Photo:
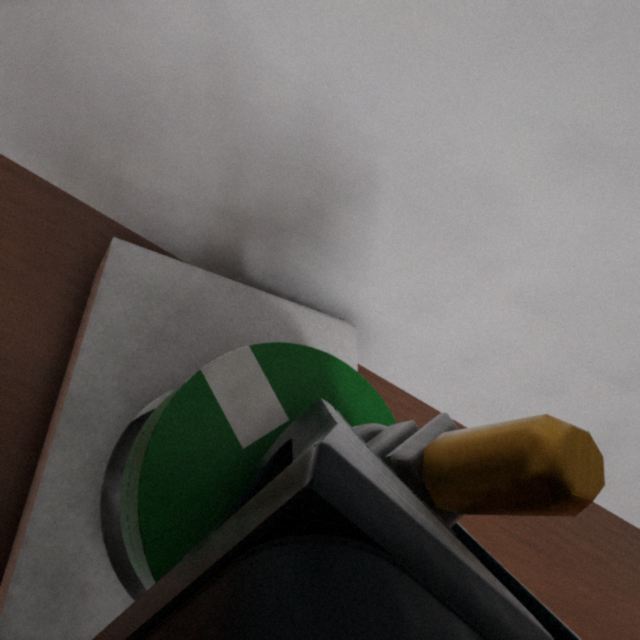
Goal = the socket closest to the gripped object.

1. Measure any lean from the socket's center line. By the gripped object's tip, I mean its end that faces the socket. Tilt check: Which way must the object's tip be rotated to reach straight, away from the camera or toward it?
The tip must be rotated 9° toward the camera.

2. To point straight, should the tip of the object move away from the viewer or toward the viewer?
toward

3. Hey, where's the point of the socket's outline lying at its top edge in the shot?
[192, 383]

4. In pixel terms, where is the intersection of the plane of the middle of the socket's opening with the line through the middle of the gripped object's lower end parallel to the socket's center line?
[227, 498]

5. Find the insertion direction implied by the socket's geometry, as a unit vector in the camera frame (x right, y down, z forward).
[-0.55, 0.42, 0.72]

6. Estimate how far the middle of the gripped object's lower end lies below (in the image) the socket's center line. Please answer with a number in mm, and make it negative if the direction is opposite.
1.1

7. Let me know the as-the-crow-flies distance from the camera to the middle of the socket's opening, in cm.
16.9 cm

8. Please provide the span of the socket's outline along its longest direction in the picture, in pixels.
256

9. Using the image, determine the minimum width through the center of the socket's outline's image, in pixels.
226

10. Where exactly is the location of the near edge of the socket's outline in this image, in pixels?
[104, 544]

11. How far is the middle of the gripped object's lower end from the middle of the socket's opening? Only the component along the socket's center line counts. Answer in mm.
17.4 mm

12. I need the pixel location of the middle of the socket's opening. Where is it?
[228, 494]

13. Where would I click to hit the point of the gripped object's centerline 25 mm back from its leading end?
[289, 485]

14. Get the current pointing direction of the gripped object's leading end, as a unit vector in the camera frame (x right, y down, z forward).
[-0.47, 0.31, 0.83]

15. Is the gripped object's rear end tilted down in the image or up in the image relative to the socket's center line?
Down

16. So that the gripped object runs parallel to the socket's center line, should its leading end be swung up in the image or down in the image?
Down

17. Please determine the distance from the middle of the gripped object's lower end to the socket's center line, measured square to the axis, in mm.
1.2
